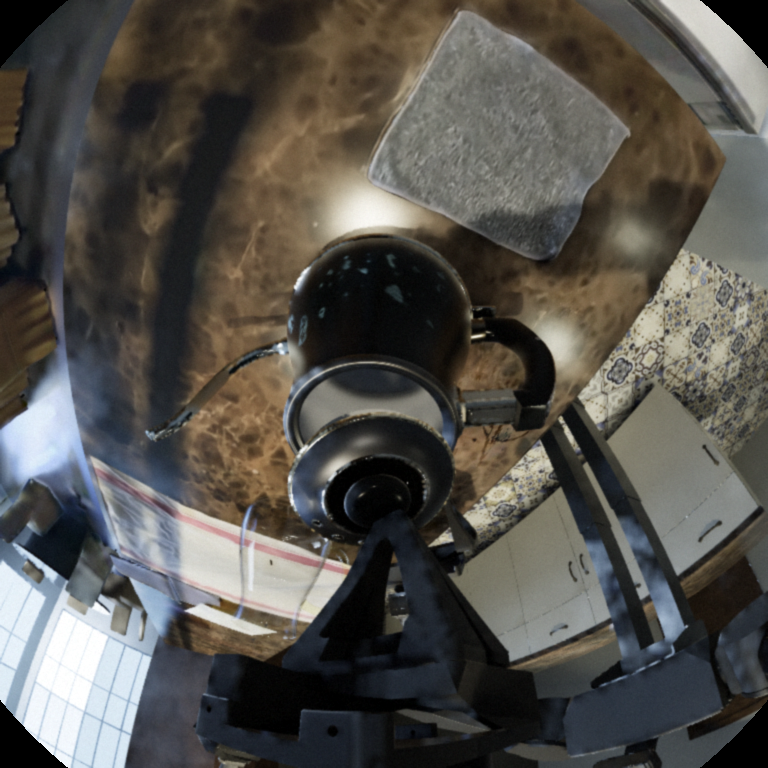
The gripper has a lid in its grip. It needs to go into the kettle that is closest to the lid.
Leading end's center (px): (369, 470)
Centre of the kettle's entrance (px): (370, 437)
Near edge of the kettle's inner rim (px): (375, 366)
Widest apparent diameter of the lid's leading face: 139 px
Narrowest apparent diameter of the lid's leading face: 111 px
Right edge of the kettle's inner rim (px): (451, 443)
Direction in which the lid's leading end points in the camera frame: [-0.18, -0.38, 0.91]
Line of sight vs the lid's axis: 38 deg
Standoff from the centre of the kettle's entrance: 0.014 m
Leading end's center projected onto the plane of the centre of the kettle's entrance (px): (371, 450)
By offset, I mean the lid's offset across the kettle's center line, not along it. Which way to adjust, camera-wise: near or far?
Near.
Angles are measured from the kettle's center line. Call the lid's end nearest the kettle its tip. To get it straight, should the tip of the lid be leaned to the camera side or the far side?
Lean it 12° to the camera side.
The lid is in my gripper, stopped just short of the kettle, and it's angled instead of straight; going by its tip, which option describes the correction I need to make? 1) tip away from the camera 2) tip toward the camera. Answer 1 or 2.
2
